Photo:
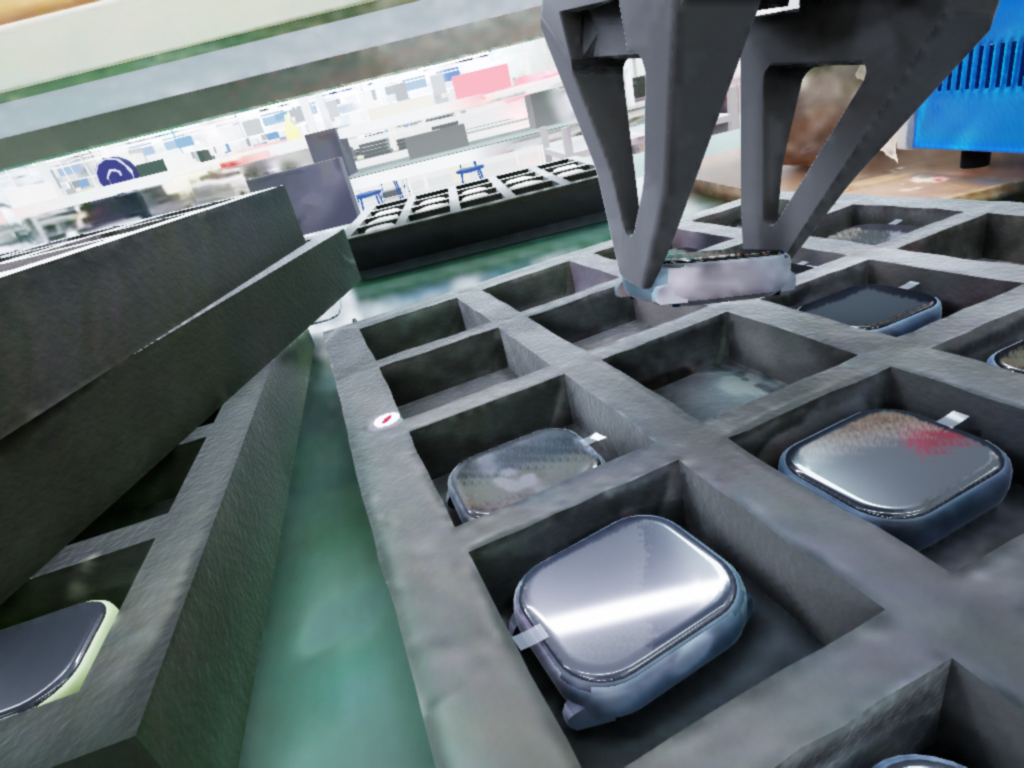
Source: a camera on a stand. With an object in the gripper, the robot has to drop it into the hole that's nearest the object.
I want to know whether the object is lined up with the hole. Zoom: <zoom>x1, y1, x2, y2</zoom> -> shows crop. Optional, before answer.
<zoom>544, 110, 1024, 590</zoom>
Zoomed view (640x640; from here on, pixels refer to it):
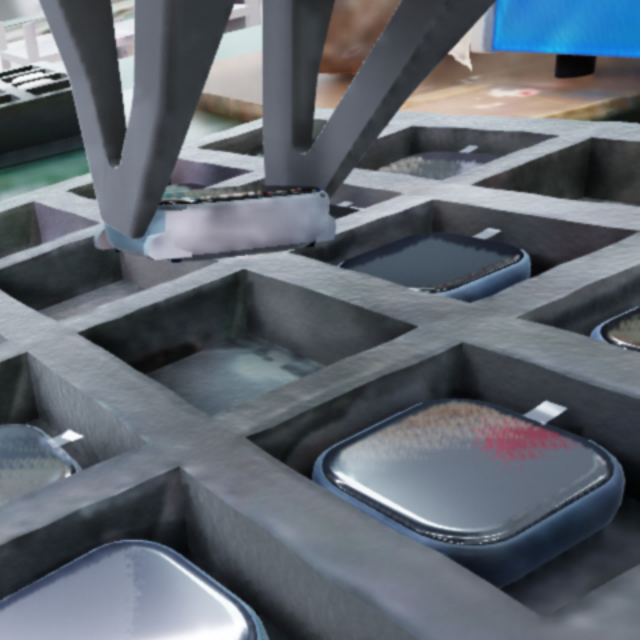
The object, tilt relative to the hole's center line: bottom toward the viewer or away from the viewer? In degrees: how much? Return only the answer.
Toward, 13 deg
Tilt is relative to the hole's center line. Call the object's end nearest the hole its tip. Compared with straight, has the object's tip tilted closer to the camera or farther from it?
Closer to the camera.
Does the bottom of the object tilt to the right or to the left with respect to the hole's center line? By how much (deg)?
Left, 5 deg
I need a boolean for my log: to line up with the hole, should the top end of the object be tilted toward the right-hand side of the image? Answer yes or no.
no
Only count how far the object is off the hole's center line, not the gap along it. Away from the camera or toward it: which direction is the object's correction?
Away from the camera.
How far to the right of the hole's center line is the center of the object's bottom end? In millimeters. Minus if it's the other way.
-3.4
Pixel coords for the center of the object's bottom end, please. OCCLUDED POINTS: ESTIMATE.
(210, 252)
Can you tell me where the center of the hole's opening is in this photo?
(231, 330)
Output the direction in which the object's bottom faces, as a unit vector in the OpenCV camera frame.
[0.07, 0.96, 0.26]
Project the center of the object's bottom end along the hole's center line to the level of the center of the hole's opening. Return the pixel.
(217, 336)
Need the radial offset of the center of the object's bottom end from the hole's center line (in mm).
4.4 mm
